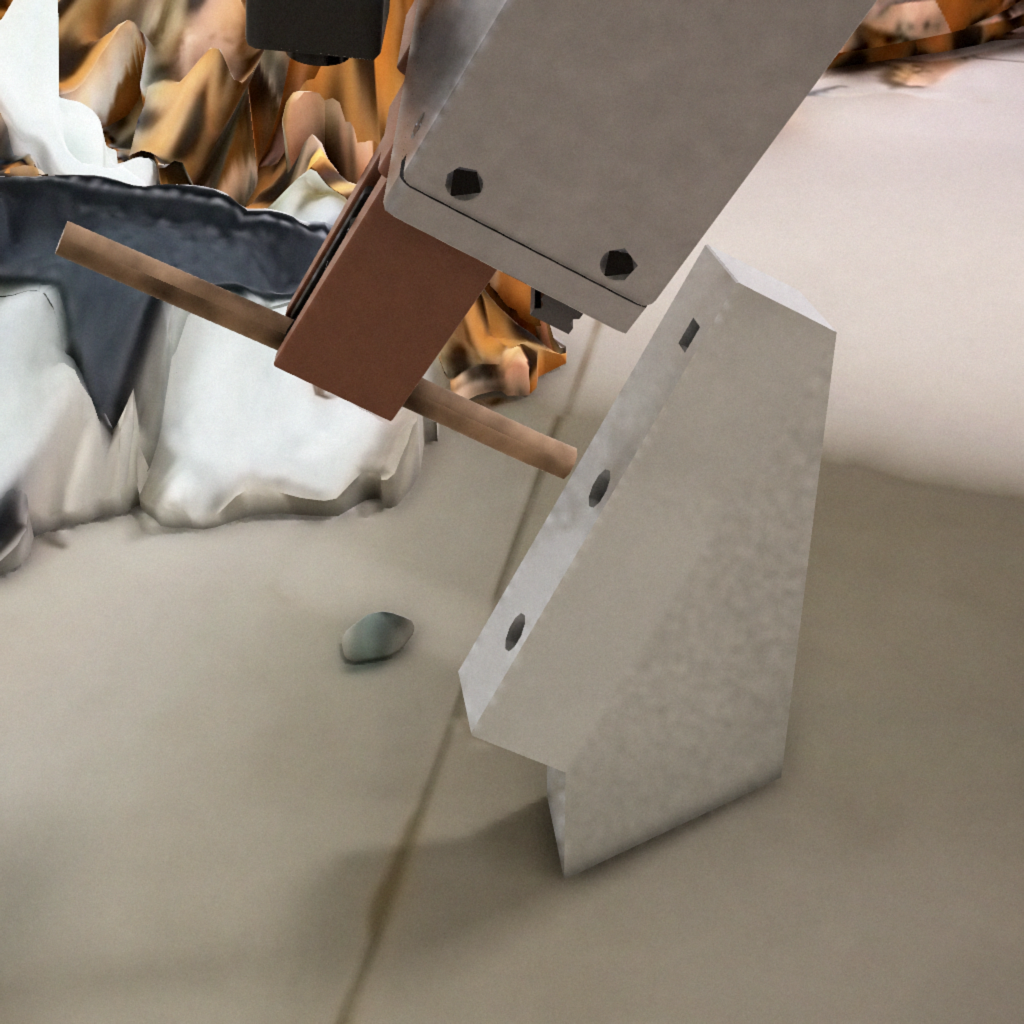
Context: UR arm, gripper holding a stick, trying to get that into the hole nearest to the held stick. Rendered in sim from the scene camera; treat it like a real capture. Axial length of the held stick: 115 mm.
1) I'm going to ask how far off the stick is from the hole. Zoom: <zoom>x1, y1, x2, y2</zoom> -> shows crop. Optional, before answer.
<zoom>410, 340, 670, 600</zoom>
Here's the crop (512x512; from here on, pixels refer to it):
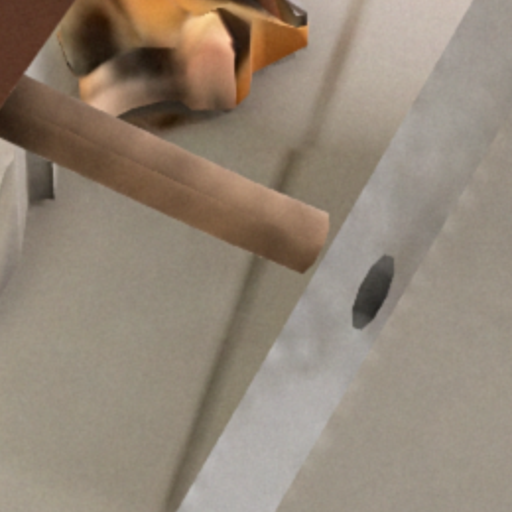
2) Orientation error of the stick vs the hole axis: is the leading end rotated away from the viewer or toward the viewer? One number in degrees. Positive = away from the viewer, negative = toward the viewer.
-1
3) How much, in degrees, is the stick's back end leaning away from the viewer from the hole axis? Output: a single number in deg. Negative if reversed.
1
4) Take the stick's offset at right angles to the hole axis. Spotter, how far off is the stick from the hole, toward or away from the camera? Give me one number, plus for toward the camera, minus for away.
+1.4 mm
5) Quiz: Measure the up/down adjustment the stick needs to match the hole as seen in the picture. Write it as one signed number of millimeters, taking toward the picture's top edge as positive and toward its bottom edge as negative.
-2.1 mm
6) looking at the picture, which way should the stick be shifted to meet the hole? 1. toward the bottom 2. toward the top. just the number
1
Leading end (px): (313, 243)
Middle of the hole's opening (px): (373, 291)
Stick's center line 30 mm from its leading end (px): (68, 135)
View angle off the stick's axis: 73 degrees
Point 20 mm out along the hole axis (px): (215, 220)
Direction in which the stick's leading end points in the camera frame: [0.88, 0.38, 0.28]
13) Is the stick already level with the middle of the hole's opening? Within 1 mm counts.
No
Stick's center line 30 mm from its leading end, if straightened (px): (71, 133)
